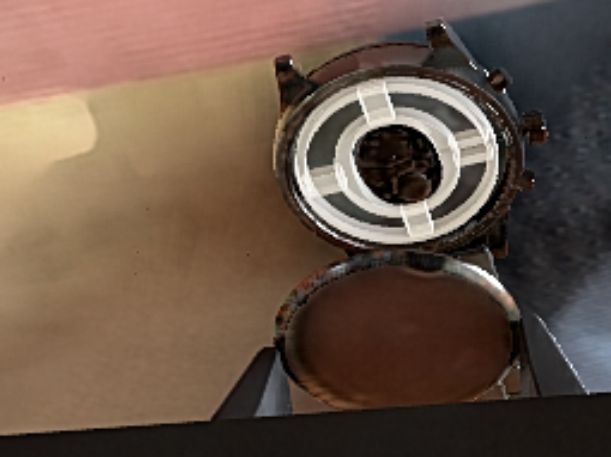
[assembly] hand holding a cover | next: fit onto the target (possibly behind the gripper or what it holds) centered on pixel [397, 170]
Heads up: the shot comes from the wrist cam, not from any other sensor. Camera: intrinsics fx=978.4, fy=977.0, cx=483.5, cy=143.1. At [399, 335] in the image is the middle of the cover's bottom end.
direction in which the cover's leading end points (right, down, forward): [-0.07, -0.61, 0.79]
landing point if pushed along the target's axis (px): [397, 214]

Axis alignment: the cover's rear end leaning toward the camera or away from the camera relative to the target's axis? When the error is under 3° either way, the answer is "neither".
neither

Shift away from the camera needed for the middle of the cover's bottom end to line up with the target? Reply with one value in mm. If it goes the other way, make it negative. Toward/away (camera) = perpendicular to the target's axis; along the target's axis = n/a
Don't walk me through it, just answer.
-10.3

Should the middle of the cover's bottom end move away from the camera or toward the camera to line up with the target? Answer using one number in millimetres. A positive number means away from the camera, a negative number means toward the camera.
-10.3
